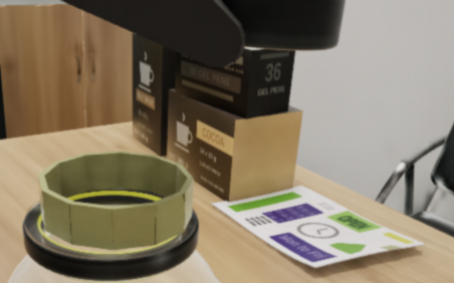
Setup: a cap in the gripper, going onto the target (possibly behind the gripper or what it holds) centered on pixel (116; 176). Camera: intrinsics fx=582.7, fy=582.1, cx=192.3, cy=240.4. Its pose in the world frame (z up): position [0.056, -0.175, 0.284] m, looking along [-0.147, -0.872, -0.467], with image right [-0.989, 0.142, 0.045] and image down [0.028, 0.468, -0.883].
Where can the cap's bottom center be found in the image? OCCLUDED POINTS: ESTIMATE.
(228, 32)
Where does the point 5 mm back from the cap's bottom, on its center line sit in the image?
(232, 3)
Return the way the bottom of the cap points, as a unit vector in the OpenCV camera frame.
[-0.11, 0.90, 0.43]
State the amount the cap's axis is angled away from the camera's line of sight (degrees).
84 degrees
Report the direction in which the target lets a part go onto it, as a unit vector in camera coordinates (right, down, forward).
[-0.04, 0.88, 0.47]
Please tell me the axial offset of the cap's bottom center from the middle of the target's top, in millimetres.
34 mm
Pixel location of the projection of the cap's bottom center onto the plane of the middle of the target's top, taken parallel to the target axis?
(217, 196)
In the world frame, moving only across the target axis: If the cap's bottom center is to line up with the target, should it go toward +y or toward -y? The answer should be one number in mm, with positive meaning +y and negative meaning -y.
-12
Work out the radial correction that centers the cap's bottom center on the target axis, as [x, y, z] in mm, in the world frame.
[21.4, -11.9, 0.0]
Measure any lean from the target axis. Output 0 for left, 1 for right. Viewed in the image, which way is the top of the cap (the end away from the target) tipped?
1
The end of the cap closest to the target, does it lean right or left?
It leans left.
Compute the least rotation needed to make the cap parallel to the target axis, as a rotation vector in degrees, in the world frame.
[-2, 4, 0]
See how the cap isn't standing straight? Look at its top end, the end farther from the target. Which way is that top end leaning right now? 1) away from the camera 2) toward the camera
1
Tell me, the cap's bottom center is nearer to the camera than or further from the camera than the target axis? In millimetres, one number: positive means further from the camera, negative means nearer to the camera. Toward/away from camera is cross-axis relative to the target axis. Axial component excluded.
-9
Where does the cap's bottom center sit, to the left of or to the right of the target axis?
Right
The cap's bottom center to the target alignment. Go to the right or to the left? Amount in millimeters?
Left, 23 mm
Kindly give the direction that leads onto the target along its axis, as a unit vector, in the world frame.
[0.00, 0.00, -1.00]
